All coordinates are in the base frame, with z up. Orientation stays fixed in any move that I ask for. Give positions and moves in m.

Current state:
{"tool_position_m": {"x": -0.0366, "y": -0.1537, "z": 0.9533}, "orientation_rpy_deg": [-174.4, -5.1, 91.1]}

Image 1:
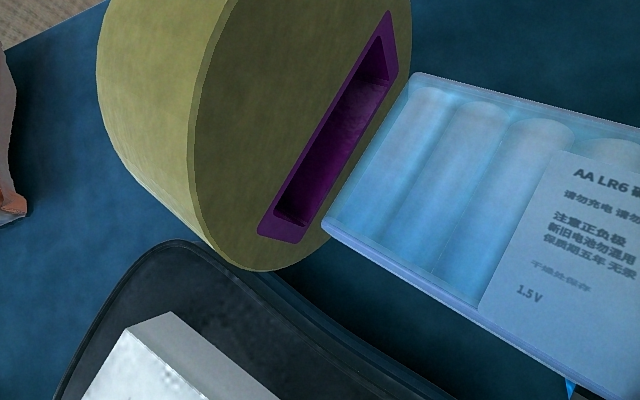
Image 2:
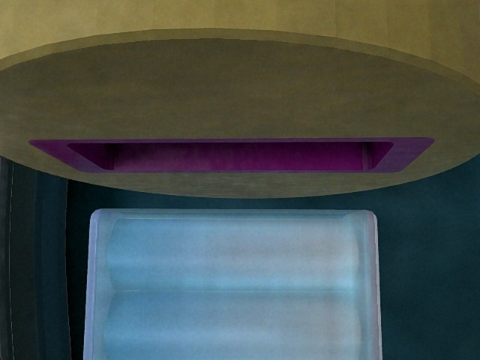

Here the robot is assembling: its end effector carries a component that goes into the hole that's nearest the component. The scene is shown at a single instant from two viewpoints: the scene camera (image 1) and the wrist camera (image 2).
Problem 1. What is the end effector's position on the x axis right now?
-0.0366 m
